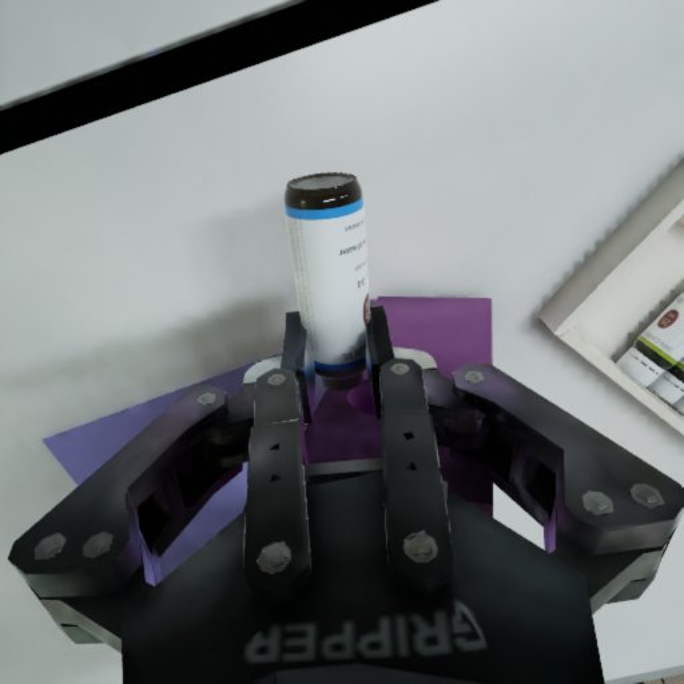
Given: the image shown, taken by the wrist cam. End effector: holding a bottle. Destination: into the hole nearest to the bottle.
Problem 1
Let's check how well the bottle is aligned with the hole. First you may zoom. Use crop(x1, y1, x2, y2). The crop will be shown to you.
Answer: crop(140, 140, 550, 550)
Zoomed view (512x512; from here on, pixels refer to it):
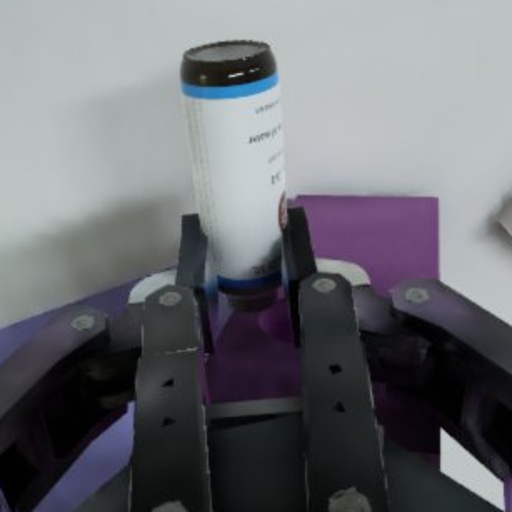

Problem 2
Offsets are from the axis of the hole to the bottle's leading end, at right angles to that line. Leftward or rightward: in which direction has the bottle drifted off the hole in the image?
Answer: Leftward

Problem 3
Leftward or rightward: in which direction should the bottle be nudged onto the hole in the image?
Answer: Rightward

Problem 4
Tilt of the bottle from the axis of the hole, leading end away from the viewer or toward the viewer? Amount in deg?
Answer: 6 degrees away

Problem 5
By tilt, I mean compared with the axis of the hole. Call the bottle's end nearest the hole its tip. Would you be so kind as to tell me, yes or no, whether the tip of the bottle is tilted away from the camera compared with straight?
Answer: Yes

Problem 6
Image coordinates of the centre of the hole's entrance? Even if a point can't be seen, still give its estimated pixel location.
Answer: [305, 317]

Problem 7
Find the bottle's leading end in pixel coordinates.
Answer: [251, 296]

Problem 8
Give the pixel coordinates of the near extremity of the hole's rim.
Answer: [309, 344]

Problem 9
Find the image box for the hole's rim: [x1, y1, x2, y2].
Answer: [259, 293, 353, 344]

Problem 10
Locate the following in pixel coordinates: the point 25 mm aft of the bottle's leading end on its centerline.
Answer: [244, 222]

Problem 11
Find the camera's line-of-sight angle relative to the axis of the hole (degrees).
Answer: 58

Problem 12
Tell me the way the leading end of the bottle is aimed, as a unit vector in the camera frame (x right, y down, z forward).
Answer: [0.08, 0.85, 0.52]

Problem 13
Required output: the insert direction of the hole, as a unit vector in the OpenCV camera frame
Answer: [0.08, 0.90, 0.43]

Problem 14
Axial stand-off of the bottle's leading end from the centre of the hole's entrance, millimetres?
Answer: 9 mm

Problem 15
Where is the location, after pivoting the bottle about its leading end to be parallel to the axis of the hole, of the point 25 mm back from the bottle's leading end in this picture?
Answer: [244, 218]

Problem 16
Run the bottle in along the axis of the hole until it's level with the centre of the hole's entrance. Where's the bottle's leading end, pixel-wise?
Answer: [254, 322]

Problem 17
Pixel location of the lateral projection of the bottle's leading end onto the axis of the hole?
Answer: [304, 291]
